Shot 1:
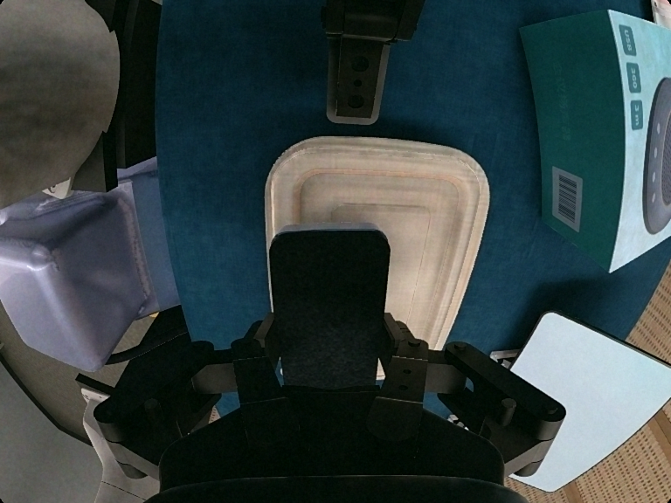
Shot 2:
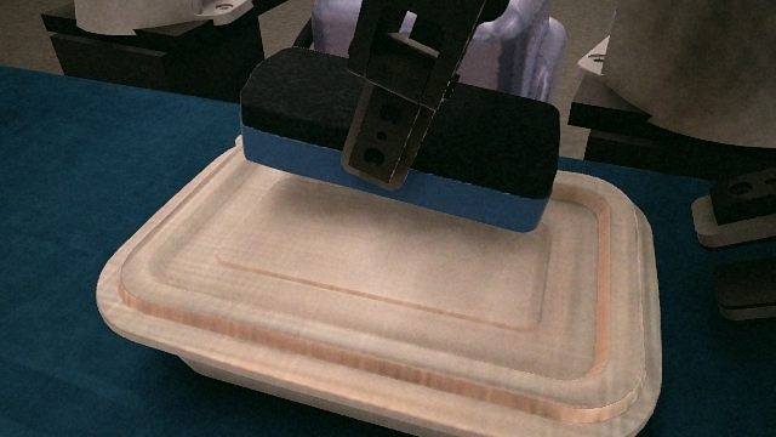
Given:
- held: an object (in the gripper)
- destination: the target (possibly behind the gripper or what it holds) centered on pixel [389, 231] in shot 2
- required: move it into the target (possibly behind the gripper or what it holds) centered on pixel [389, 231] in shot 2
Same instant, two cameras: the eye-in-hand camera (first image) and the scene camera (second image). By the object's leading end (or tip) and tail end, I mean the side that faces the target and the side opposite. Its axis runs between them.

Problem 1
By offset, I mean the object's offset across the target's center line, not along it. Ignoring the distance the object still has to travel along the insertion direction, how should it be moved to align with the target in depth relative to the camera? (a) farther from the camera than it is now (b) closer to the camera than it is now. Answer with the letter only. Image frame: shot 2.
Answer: b
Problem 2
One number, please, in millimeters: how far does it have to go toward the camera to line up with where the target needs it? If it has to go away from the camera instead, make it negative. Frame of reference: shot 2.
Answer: +27.5 mm
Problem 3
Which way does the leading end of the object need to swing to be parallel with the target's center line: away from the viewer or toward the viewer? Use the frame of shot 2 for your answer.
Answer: toward
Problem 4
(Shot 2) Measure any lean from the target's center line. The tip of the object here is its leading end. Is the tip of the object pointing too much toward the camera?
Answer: No
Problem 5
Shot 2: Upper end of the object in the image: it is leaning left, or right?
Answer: right
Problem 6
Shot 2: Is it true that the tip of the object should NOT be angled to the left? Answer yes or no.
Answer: yes
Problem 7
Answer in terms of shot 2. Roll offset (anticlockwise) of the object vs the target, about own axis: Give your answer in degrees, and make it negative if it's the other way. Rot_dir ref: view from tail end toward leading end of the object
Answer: 2
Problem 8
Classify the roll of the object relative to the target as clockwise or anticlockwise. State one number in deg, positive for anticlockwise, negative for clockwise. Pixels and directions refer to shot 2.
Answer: 2
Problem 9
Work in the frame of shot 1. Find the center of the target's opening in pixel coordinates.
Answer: (372, 294)
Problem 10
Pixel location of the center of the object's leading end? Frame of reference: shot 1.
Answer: (329, 318)
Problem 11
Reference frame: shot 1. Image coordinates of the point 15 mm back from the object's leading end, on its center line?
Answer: (329, 334)
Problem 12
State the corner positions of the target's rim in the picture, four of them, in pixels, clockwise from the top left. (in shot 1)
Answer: (292, 166), (472, 179), (418, 368), (299, 370)
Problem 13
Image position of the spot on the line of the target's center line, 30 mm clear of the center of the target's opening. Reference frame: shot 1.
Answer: (380, 328)
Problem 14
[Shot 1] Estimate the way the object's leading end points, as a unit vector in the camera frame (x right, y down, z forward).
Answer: [-0.03, -0.36, 0.93]
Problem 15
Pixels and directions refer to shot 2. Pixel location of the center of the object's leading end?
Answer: (393, 157)
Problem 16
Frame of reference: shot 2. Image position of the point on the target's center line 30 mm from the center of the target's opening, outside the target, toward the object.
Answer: (387, 159)
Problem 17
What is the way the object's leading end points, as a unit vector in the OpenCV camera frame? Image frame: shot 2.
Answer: [-0.10, 0.77, 0.63]
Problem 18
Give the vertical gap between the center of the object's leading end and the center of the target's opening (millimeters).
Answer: 14.3
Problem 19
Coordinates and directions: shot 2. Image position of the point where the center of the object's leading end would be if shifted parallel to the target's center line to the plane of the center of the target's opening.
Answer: (393, 187)
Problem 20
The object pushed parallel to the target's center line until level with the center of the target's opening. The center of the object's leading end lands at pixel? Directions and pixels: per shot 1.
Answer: (328, 303)
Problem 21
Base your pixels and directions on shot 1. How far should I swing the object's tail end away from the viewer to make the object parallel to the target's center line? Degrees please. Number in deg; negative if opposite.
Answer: 8
